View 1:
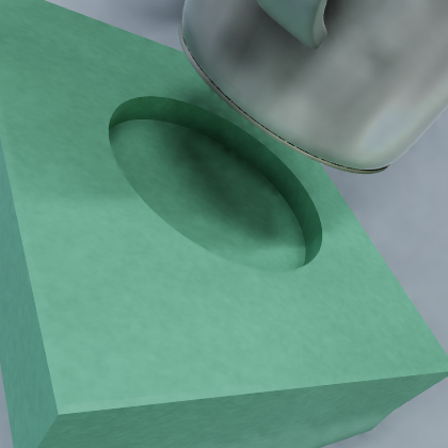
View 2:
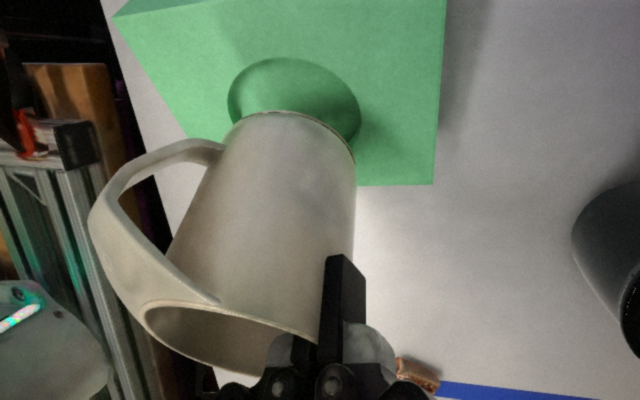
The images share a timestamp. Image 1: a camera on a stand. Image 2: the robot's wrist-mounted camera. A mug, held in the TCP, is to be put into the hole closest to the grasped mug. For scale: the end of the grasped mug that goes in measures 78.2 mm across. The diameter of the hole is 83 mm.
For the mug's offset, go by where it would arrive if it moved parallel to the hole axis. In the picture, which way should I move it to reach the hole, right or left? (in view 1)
left
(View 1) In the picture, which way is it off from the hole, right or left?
right
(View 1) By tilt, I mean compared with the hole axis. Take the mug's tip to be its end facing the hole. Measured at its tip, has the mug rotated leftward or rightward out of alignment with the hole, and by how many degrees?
Rightward, 2.2°
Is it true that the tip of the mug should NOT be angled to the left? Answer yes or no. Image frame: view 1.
no
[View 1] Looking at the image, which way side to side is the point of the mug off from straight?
Right
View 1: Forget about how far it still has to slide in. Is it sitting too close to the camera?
No
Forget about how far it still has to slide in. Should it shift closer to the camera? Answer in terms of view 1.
Yes
